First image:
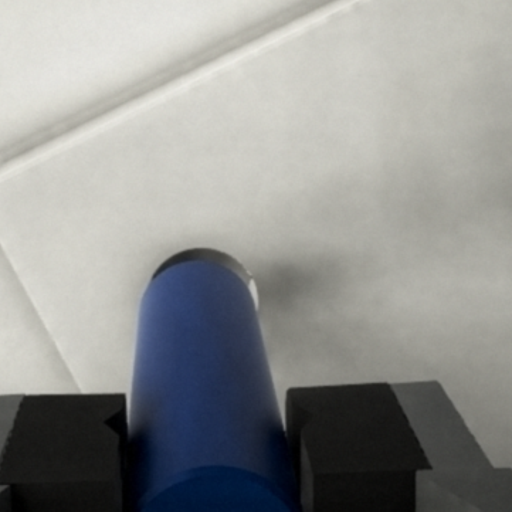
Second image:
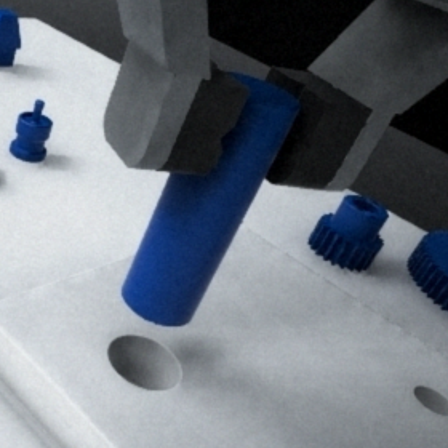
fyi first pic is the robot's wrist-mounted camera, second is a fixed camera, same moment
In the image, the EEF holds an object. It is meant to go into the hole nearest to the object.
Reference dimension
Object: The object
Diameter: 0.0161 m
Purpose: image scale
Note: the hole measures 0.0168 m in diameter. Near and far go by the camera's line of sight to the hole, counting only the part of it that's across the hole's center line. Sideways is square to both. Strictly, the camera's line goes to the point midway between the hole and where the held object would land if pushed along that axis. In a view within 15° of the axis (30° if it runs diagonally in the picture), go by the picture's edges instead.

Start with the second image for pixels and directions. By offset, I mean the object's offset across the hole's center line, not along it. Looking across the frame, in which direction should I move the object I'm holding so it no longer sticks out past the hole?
To the right.

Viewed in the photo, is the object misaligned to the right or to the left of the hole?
Left

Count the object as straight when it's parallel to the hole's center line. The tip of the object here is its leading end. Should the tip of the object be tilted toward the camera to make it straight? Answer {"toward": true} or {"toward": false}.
{"toward": false}

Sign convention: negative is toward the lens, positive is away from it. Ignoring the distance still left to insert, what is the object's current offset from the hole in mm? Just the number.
3

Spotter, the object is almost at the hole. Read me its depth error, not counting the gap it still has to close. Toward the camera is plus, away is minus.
-3 mm
